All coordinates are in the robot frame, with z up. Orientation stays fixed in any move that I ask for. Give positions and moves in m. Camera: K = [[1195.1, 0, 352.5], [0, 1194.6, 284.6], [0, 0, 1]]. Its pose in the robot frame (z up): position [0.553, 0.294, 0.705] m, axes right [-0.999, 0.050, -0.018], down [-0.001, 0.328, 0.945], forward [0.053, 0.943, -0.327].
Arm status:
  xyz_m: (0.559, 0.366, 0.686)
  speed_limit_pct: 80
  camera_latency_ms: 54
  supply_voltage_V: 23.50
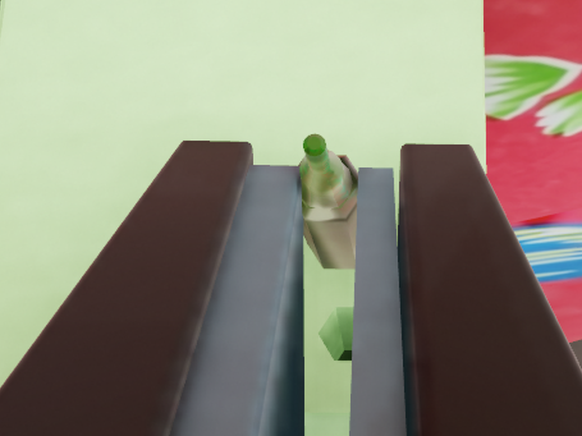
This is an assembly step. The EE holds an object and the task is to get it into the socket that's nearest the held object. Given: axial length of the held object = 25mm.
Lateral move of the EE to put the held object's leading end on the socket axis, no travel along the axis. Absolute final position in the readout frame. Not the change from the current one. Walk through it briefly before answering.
Now at (0.559, 0.366, 0.686)
Move by (0.001, 0.000, -0.003)
x: 0.559 + 0.001 = 0.560
y: 0.366 + 0.000 = 0.366
z: 0.686 - 0.003 = 0.683
Answer: (0.560, 0.366, 0.683)
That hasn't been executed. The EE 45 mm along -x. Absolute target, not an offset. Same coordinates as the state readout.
(0.514, 0.366, 0.686)
